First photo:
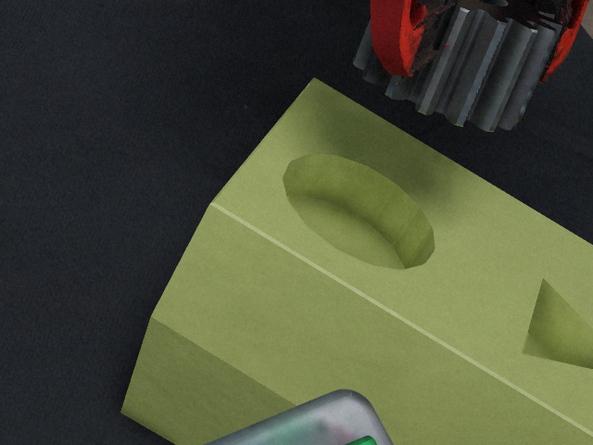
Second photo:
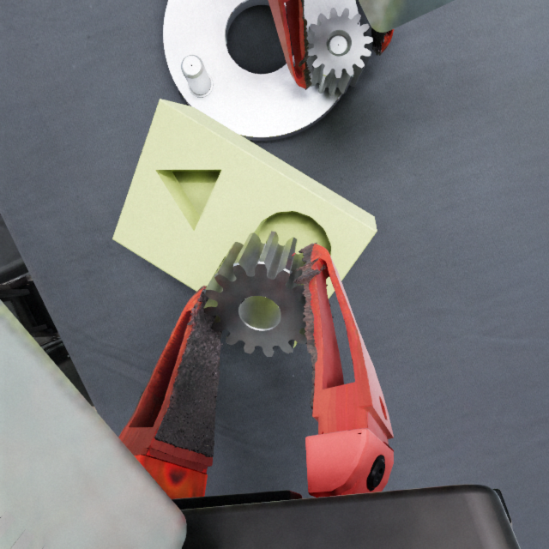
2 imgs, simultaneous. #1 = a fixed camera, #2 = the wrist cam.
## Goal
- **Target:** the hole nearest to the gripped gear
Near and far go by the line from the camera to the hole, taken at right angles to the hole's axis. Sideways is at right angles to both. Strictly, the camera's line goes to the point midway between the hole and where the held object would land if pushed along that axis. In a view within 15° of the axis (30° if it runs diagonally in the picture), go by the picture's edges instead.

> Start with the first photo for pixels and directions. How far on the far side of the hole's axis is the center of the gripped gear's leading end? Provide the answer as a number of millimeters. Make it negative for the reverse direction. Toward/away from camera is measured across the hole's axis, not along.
-0.3
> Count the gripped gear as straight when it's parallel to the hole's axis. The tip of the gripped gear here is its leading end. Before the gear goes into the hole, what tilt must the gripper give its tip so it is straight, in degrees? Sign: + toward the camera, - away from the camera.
-8°
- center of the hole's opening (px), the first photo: (360, 209)
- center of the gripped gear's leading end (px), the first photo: (435, 90)
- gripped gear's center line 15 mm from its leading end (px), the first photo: (459, 32)
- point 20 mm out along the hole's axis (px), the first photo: (396, 149)
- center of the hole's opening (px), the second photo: (289, 252)
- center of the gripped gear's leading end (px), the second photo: (271, 277)
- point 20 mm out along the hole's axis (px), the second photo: (281, 264)
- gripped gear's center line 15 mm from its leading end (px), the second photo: (264, 297)
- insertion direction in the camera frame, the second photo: [0.23, -0.34, 0.91]
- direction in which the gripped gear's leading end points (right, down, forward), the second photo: [0.16, -0.52, 0.84]
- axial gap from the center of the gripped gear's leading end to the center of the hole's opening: 39.1 mm
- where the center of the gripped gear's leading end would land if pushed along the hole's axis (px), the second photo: (289, 251)
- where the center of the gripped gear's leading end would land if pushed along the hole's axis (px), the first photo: (361, 210)
